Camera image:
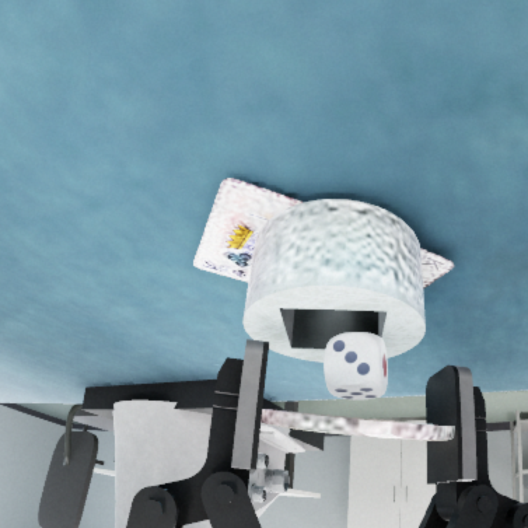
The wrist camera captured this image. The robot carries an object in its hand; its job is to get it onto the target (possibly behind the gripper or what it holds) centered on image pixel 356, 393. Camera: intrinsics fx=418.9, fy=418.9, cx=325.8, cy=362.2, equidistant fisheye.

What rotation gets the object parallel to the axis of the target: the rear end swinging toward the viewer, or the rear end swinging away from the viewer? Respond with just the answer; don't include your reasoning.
toward
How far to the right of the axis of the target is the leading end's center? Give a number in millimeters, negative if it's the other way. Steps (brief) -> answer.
Leading end at (356, 418), target at (356, 393)
Gap along the axis ≈ 7.6 mm
Pushed straight on, it lands at (357, 394)
Its miss has a component of 1.1 px to the right
Scale that way ≈ 3.23 px/mm
Offset = 1.1 / 3.23 = 0.3 mm
=> +0.3
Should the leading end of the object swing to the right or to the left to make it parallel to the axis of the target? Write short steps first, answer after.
Leading end at (356, 418)
10 mm back along its center line: (353, 450)
If it were straight, that would be at (355, 450)
The difference has a component of 2.1 px to the left
At about 3.31 px/mm, that's 2.1 / 3.31 = 0.6 mm
Its rear end leans asin(0.6 / 10) = 3° that way, so its leading end points to the right
=> left
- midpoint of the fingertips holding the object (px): (357, 369)
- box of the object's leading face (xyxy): [258, 408, 455, 426]
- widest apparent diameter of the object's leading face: 197 px
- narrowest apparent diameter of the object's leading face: 2 px
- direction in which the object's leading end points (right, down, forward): [0.10, -0.99, 0.12]
